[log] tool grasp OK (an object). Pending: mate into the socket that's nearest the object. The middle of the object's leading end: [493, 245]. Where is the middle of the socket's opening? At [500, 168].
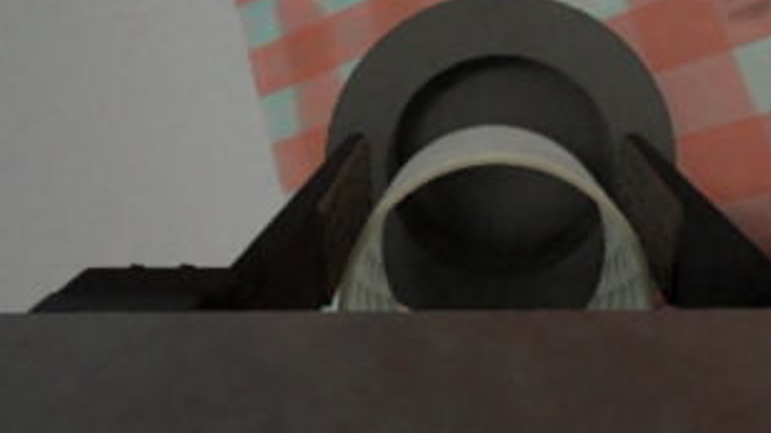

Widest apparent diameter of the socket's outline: 230 px
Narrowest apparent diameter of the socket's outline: 222 px
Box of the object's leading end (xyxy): [374, 125, 612, 365]

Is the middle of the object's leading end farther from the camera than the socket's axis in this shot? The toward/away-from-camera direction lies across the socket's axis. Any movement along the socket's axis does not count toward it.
Yes

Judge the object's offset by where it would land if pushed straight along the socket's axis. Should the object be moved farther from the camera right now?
No

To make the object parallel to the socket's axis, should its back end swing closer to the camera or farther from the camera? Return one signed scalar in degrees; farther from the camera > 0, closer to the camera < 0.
+6

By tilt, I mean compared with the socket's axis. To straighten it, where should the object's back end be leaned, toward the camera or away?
It should be leaned away from the camera.
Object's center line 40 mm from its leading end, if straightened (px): [496, 320]
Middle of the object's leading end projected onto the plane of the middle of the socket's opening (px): [493, 223]
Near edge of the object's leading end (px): [486, 125]

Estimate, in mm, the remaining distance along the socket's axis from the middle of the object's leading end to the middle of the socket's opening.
Hard to tell at this size: probably 7 to 28 mm. A closer look would settle it.
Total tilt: 6 deg
